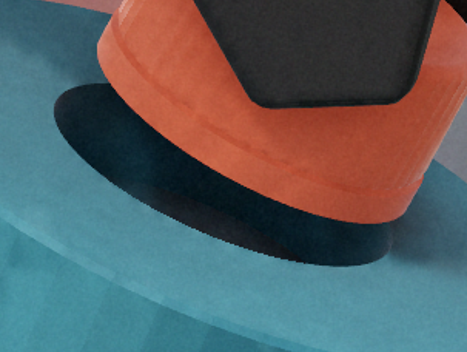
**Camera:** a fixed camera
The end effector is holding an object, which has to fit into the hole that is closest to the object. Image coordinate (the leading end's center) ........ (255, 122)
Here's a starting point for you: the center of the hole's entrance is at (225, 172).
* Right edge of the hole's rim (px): (391, 245)
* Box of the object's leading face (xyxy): [97, 25, 409, 223]
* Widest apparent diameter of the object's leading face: 349 px
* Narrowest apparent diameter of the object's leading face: 117 px
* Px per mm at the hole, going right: 10.8
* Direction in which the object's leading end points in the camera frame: [-0.49, 0.82, 0.30]
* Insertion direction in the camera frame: [-0.41, 0.86, 0.30]
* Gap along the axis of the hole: 4 mm
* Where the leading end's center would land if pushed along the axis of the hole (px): (240, 156)
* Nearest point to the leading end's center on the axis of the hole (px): (240, 138)
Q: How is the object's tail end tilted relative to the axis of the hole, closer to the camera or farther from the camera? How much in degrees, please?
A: 1 deg closer
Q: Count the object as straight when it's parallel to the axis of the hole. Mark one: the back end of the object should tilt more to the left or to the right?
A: left
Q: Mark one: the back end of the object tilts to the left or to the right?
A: right
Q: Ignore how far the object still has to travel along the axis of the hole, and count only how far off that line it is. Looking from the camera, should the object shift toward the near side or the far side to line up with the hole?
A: Near side
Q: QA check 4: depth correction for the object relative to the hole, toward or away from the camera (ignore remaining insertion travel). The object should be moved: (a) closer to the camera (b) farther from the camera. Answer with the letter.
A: a
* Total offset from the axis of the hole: 6 mm
